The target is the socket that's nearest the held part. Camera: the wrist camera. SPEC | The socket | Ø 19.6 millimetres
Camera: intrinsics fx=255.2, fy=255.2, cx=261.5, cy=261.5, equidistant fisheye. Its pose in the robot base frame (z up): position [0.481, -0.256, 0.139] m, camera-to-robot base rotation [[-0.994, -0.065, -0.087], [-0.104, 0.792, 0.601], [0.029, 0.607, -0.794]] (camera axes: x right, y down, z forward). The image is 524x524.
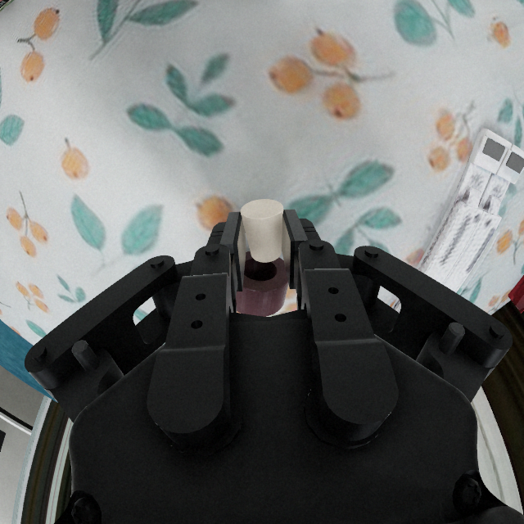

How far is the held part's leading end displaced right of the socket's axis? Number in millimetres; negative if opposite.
2.6
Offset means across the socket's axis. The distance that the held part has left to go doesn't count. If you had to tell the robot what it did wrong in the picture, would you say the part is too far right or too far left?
I'd say it's too far right.
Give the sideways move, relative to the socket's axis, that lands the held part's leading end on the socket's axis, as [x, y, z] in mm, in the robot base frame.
[2.7, 0.0, 1.0]
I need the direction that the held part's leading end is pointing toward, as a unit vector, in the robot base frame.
[-0.19, 0.98, -0.04]
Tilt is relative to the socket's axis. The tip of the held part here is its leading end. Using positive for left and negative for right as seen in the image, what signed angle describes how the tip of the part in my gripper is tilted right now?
-10.8°
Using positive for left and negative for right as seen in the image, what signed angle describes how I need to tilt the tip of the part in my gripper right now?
10.8°
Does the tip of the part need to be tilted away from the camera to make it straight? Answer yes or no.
no
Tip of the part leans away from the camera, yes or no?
Yes
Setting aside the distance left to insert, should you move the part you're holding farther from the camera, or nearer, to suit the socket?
Nearer
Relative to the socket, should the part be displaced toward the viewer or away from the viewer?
Toward the viewer
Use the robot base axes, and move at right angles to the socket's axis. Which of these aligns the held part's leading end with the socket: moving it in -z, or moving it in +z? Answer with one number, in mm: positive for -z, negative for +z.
-1.0
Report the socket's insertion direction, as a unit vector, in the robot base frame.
[0.00, 1.00, 0.00]
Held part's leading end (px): (266, 253)
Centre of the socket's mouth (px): (259, 268)
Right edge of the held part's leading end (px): (281, 253)
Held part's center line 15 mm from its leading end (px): (263, 229)
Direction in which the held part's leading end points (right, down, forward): [0.09, 0.77, 0.64]
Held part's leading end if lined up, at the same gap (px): (261, 254)
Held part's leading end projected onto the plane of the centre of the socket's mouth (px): (264, 268)
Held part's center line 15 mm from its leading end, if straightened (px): (269, 228)
